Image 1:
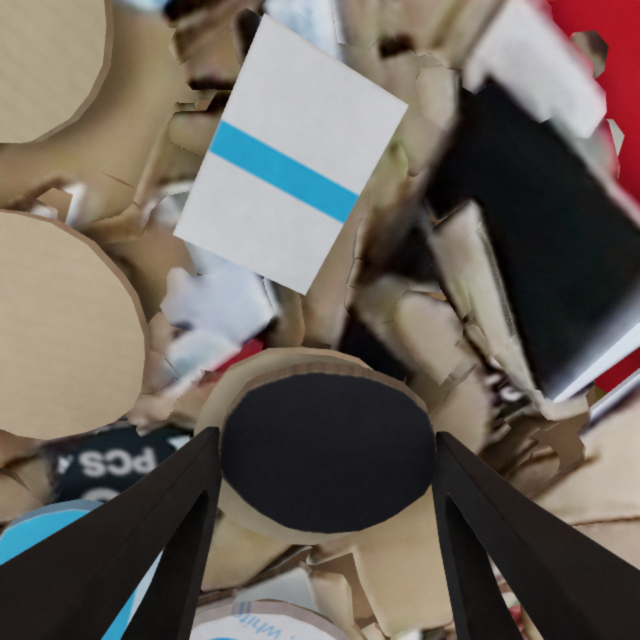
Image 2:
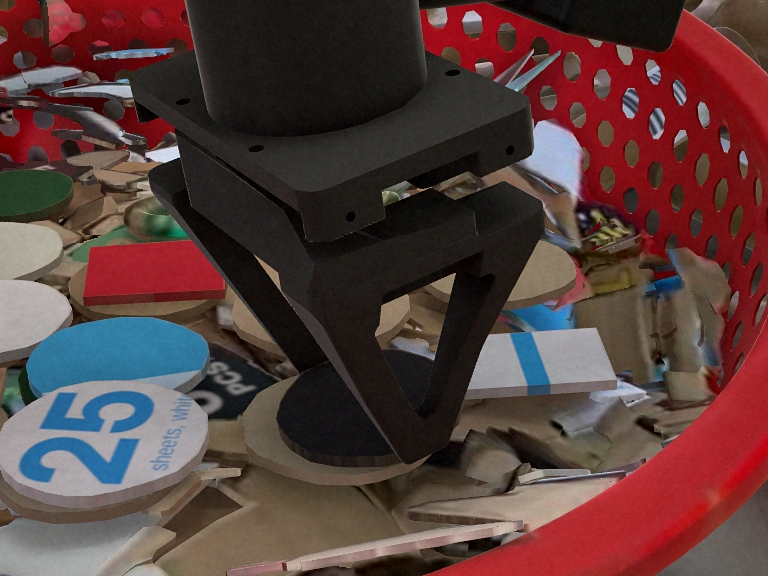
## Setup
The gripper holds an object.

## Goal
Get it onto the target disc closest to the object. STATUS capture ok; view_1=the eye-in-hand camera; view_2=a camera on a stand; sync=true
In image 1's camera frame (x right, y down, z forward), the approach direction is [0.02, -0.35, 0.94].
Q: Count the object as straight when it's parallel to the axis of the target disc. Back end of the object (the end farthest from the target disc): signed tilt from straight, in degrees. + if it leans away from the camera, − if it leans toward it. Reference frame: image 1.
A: 7°

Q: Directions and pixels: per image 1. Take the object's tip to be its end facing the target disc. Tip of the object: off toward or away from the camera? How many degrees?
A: Toward, 7°

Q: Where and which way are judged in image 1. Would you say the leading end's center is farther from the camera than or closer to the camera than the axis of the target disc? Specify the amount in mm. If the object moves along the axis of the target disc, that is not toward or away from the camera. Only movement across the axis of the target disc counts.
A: 5 mm closer

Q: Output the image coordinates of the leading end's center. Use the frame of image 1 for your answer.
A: (327, 449)

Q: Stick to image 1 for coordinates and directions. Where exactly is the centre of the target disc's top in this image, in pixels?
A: (302, 456)

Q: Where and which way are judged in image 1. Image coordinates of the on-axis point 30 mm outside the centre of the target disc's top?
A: (293, 548)

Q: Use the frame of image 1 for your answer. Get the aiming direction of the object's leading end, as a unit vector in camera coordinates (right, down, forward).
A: [0.03, -0.46, 0.89]

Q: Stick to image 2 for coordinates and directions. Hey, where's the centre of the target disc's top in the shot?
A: (344, 416)

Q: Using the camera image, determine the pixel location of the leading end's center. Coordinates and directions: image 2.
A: (370, 411)

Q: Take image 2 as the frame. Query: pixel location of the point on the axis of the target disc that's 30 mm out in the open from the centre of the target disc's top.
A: (340, 326)

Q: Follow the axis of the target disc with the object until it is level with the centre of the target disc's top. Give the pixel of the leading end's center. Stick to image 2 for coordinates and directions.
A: (370, 421)

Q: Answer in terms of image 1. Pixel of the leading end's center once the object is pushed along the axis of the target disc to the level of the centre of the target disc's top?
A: (327, 440)

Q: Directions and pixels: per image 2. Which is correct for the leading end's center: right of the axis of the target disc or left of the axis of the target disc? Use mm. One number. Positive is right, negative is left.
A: +8

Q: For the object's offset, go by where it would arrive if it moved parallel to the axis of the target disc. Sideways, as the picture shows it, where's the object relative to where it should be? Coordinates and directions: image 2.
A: Too far right

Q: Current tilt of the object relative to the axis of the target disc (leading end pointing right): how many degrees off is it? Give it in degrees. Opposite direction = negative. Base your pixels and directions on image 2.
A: +6

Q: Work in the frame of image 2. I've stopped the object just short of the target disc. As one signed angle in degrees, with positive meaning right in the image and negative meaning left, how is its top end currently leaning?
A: -6°

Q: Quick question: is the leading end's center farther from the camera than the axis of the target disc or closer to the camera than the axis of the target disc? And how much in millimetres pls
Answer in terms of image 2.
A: 3 mm closer
